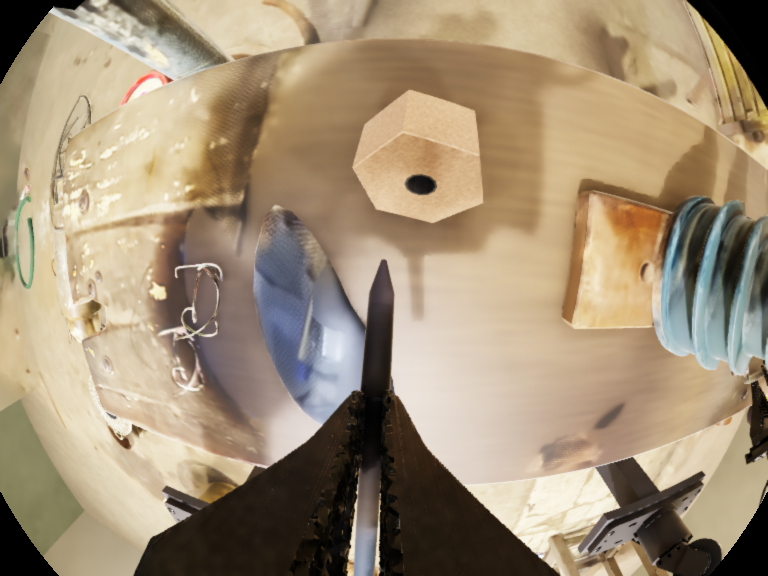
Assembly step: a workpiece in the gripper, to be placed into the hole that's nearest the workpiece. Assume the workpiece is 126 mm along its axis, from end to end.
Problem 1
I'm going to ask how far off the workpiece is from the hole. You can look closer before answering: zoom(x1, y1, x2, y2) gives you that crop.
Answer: zoom(260, 170, 520, 430)
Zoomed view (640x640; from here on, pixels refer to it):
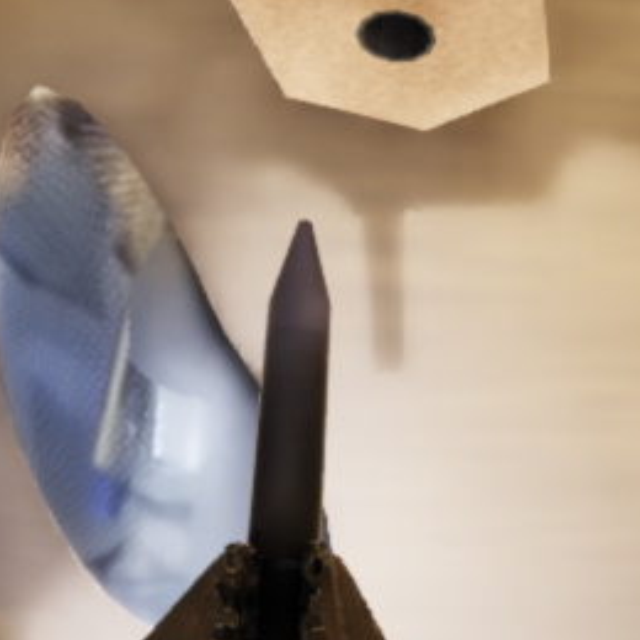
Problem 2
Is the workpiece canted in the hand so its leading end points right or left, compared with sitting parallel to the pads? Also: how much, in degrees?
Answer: 1° right
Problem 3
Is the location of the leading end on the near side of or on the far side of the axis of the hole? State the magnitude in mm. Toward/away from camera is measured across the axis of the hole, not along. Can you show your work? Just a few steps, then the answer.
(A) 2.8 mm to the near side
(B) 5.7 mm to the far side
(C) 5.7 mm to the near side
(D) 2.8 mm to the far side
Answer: Leading end at (305, 222), hole at (395, 37)
Gap along the axis ≈ 32.5 mm
Pushed straight in, it lands at (330, 51)
Its miss has a component of 22.1 px to the far side
Scale that way ≈ 3.85 px/mm
Offset = 22.1 / 3.85 = 5.7 mm
=> B
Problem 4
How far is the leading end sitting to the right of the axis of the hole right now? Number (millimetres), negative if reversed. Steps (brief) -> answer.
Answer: Leading end at (305, 222), hole at (395, 37)
Gap along the axis ≈ 32.5 mm
Pushed straight in, it lands at (330, 51)
Its miss has a component of 63.0 px left
Scale that way ≈ 6.08 px/mm
Offset = 63.0 / 6.08 = 10.4 mm
=> -10.4
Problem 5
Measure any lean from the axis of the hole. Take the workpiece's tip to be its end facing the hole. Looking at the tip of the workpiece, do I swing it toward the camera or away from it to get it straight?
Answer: Away
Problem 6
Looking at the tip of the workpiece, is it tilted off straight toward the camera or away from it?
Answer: Toward
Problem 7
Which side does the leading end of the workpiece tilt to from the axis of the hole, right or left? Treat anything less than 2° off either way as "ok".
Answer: Left
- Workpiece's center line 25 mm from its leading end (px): (293, 391)
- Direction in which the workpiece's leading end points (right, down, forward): [0.06, -0.95, 0.30]
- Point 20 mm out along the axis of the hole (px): (386, 139)
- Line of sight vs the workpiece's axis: 67°
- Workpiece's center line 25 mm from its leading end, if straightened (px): (280, 387)
